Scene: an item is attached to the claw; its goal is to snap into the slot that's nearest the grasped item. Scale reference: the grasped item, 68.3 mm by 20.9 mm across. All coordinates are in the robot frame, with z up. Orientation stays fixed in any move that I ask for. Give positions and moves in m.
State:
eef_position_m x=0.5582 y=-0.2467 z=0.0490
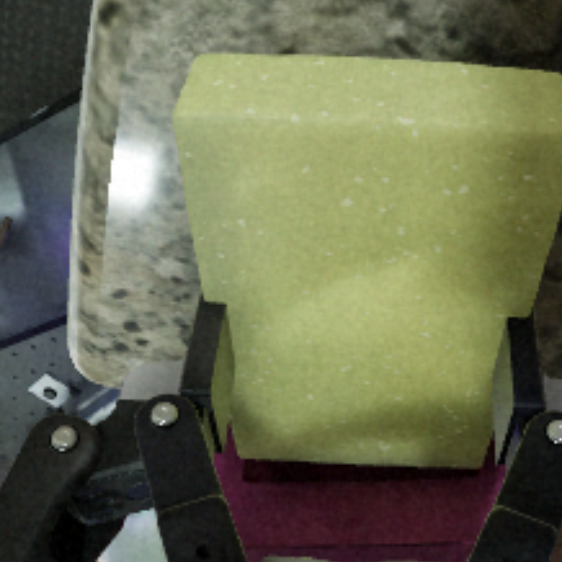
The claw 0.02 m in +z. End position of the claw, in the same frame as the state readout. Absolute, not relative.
x=0.5582 y=-0.2467 z=0.0690
